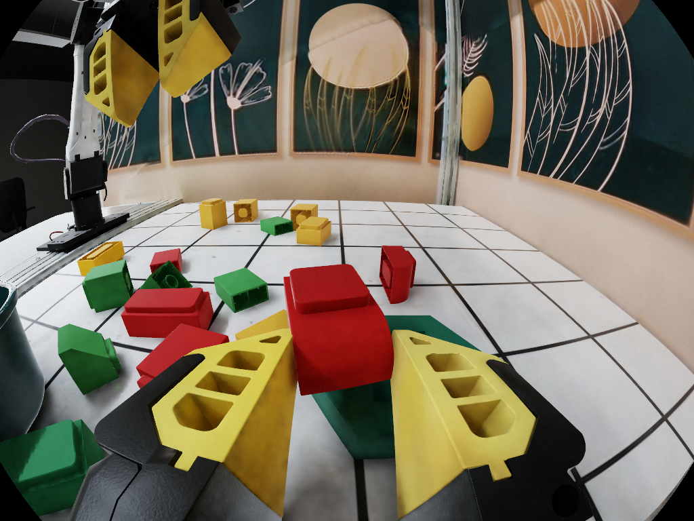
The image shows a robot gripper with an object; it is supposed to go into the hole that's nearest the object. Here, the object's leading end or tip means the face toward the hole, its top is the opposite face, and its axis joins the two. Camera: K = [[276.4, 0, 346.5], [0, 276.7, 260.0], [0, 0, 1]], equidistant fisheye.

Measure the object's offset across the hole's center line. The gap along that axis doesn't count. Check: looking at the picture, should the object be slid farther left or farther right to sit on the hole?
Farther right

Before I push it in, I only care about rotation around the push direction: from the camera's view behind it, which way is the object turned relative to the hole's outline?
Counterclockwise

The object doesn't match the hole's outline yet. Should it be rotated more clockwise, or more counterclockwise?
It should be rotated more clockwise.

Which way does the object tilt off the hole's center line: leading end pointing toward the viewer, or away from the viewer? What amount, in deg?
Away, 1 degree

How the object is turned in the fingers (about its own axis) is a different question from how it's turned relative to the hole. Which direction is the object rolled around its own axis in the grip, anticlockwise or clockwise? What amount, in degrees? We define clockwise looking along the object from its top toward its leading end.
Anticlockwise, 16 degrees

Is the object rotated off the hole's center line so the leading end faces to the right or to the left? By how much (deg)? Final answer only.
0 degrees

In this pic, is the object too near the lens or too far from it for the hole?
Too near

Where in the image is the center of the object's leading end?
(332, 343)

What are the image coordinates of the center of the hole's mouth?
(403, 361)

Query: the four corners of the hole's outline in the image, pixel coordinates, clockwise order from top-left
(367, 331), (425, 331), (448, 397), (373, 401)

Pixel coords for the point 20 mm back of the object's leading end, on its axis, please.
(331, 300)

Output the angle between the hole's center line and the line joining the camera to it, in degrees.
47 degrees

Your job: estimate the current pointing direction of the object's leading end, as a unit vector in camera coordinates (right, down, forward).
[-0.02, 0.91, 0.41]

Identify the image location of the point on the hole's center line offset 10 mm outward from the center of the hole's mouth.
(407, 346)

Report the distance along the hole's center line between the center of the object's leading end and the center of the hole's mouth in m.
0.022 m

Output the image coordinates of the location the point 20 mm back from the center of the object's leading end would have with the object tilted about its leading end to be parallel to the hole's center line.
(332, 300)

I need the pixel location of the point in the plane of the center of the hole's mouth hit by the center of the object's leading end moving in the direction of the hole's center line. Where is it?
(332, 380)

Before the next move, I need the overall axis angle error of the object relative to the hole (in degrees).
1 degree
